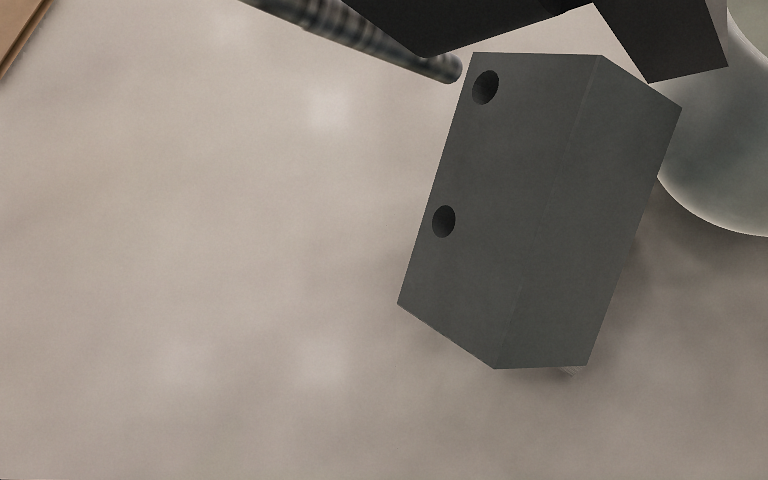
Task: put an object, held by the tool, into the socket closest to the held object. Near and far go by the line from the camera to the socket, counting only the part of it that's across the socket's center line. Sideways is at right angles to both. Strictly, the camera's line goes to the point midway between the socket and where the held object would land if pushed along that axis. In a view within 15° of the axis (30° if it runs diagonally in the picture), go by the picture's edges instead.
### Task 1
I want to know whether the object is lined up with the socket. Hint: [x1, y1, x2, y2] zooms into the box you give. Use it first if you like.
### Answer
[310, 0, 510, 200]
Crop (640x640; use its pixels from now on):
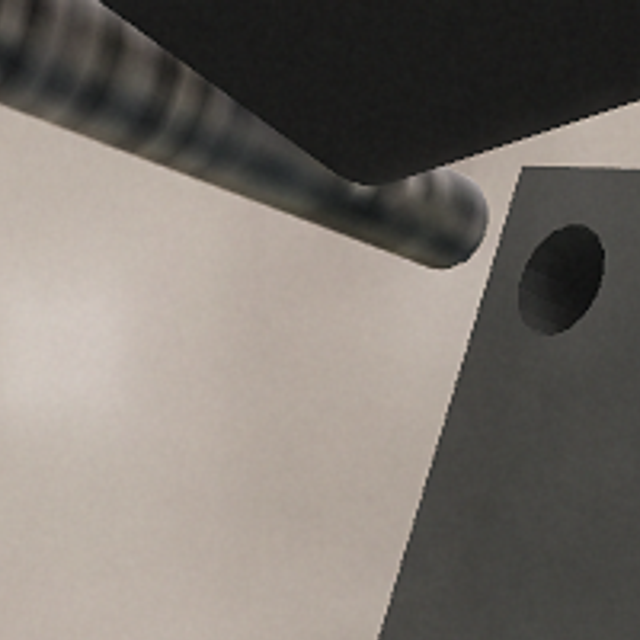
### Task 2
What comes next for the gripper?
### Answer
Tilt the object's rear end 2° closer to the camera, pivoting on its leading end. Shift the object 2.6 mm closer to the camera. Then slide it straight in.
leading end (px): [462, 229]
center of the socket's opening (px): [560, 280]
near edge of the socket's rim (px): [596, 297]
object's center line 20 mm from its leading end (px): [291, 153]
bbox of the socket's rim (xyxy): [517, 224, 604, 335]
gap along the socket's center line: 11.4 mm
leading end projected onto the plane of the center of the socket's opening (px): [545, 267]
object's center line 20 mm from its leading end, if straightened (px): [298, 152]
